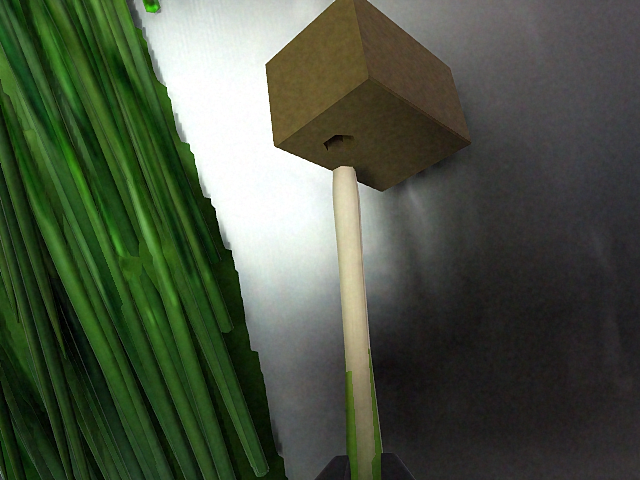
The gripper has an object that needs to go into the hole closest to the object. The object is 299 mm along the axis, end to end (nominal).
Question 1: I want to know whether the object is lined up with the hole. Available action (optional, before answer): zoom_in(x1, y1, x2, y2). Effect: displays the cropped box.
zoom_in(230, 100, 440, 310)
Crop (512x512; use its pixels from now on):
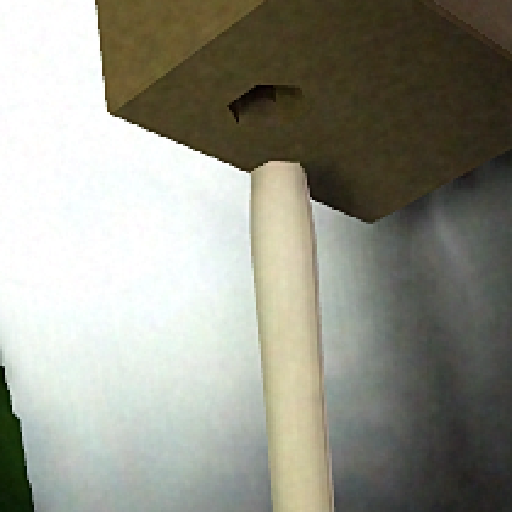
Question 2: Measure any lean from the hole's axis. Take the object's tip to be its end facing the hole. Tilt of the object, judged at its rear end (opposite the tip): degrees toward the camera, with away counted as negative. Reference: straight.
-4°
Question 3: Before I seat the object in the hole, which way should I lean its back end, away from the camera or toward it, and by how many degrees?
Toward the camera, by 4 degrees.
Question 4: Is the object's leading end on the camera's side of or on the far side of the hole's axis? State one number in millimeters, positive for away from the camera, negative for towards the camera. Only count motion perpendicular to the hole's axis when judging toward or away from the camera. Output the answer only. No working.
-0.2
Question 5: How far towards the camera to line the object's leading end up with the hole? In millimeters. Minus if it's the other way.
-0.2
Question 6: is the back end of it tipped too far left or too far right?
left
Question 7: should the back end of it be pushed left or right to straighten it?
right
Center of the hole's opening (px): (269, 106)
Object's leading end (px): (277, 162)
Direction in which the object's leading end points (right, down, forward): [-0.05, -0.95, 0.32]
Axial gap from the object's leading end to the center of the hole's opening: 7.1 mm
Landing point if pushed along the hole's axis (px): (268, 106)
